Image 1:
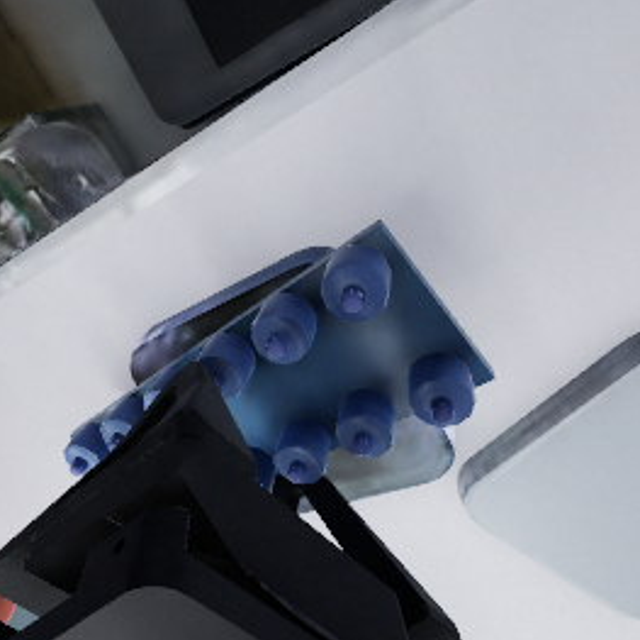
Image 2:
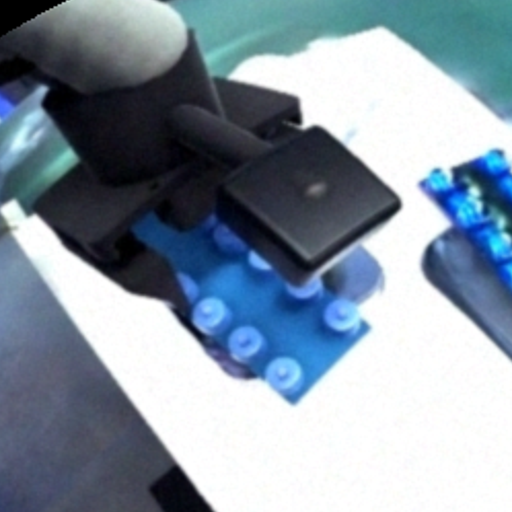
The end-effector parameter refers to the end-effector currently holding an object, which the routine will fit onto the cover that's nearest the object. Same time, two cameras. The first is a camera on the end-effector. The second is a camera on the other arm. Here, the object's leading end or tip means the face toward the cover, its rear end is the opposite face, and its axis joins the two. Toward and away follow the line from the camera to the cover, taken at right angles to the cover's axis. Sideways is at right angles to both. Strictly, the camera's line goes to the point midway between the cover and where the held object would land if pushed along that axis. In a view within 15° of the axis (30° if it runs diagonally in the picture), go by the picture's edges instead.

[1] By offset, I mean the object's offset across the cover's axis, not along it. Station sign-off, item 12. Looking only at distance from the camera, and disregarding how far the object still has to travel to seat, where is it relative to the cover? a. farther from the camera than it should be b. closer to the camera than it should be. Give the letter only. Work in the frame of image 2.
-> b
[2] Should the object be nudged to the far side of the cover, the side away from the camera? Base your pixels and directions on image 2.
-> Yes
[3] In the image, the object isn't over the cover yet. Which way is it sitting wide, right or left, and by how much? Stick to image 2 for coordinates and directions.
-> Left, 20.7 mm
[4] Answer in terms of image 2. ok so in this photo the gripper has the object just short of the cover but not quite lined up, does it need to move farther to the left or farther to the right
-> farther to the right
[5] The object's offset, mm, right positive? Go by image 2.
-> -20.7 mm
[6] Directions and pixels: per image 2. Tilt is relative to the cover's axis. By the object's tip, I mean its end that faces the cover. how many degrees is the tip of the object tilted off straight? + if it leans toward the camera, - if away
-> -2°
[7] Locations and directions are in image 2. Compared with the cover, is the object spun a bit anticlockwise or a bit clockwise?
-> anticlockwise
